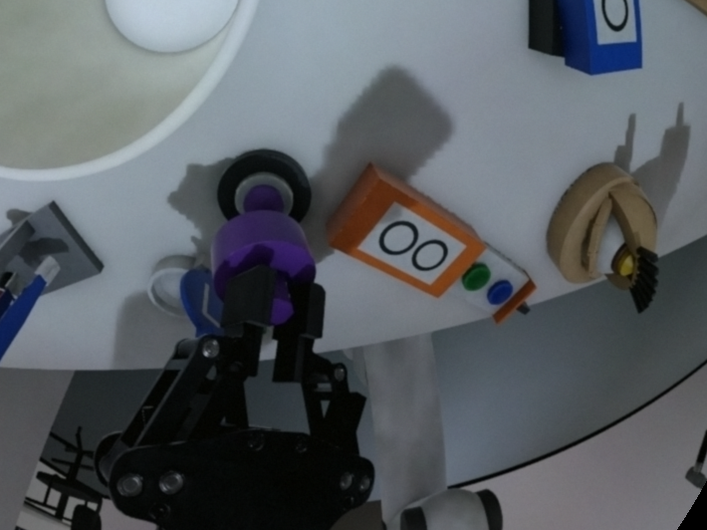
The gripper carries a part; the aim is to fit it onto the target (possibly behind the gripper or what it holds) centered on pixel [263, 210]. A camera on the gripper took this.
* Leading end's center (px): [258, 248]
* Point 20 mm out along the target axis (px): [261, 234]
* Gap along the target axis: 33.3 mm
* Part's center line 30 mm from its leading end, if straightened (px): [254, 302]
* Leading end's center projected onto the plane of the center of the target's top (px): [261, 206]
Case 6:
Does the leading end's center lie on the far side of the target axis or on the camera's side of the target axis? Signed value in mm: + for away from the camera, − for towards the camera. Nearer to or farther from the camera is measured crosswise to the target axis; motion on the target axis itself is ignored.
-2.2
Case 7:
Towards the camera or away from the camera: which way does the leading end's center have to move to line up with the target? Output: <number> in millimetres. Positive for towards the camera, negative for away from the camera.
-2.2
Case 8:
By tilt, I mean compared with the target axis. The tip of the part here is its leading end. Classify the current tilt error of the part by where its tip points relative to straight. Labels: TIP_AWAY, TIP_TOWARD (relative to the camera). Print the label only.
TIP_TOWARD
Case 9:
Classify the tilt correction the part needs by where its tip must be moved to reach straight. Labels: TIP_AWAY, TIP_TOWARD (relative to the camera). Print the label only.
TIP_AWAY
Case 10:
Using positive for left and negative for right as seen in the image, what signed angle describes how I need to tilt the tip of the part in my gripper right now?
-11°
